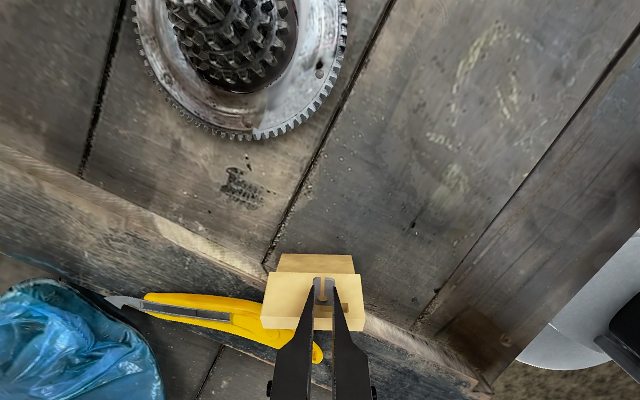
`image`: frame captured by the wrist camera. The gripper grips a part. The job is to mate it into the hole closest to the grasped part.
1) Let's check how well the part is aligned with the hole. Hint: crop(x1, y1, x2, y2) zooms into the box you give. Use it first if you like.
crop(270, 250, 370, 350)
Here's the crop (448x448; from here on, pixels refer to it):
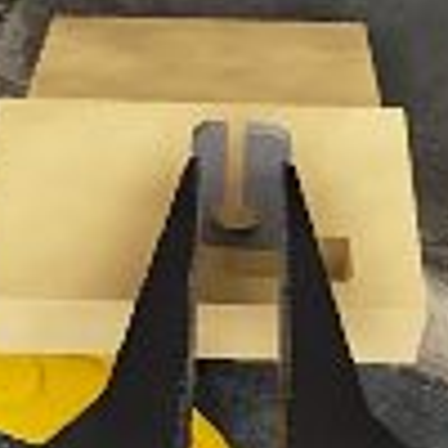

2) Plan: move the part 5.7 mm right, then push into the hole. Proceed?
No. Swing the part's tail end 10.5° closer to the camera, pivoting on its leading end. Turn it 3.6° counterclockwise, as seen from its tail end. Then make that move, and slide it straight in.

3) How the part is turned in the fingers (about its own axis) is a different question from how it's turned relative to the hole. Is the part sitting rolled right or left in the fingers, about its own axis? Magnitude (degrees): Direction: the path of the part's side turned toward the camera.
3.0° left
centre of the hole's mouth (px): (287, 256)
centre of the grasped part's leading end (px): (240, 244)
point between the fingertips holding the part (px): (241, 154)
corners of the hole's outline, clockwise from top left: (224, 233), (350, 236), (353, 280), (223, 277)
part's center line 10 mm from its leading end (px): (241, 184)
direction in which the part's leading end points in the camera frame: [0.00, 0.88, 0.48]
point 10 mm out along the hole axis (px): (292, 211)
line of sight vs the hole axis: 27.7°
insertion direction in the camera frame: [-0.01, 0.77, 0.63]
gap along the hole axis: 1.2 mm
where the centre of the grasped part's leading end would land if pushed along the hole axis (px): (240, 249)
